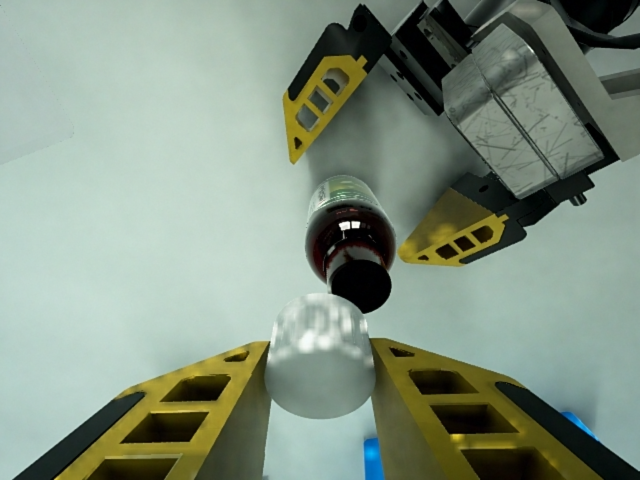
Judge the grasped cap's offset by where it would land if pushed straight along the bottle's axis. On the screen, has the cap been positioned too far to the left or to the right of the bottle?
It has been positioned too far to the left.
